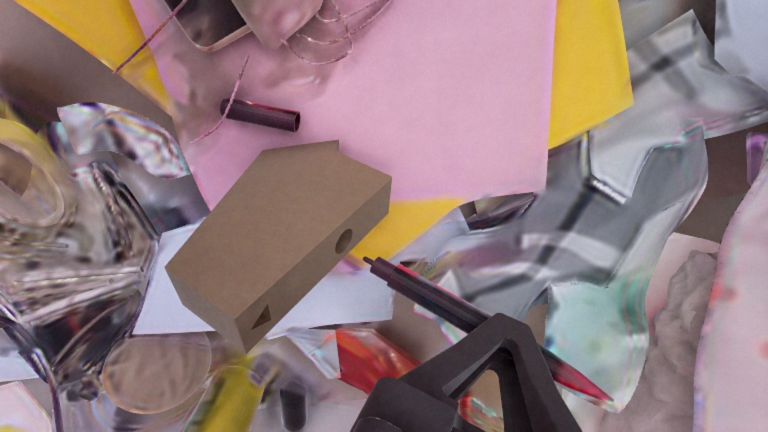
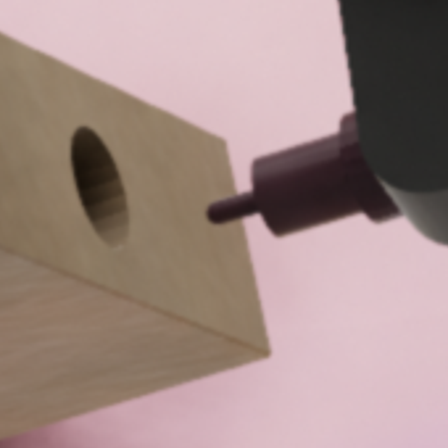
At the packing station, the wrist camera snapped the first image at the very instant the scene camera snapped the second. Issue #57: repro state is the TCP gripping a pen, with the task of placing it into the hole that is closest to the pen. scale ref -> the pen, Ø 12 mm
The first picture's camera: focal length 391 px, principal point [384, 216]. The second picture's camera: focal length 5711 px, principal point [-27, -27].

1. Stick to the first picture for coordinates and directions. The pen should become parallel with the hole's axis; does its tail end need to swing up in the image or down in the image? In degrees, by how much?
Up, 0.5 degrees
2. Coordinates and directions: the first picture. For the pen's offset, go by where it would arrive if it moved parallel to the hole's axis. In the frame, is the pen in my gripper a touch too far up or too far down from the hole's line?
down
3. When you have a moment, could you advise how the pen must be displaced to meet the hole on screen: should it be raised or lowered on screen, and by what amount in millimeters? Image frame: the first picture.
Raised, 2 mm
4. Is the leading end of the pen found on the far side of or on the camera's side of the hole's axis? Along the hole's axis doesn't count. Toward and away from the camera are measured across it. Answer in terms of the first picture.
Far side
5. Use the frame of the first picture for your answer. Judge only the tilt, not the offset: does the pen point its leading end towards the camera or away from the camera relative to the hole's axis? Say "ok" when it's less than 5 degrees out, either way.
ok
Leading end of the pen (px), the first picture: [363, 257]
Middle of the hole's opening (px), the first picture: [344, 241]
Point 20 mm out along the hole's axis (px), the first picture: [378, 260]
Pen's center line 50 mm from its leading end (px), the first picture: [455, 310]
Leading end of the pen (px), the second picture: [207, 216]
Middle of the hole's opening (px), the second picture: [100, 187]
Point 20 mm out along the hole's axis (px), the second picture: [271, 132]
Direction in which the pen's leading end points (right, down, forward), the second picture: [-0.88, 0.29, 0.36]
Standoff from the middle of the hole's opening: 10 mm
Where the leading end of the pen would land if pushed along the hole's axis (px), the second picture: [117, 244]
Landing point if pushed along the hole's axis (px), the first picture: [345, 248]
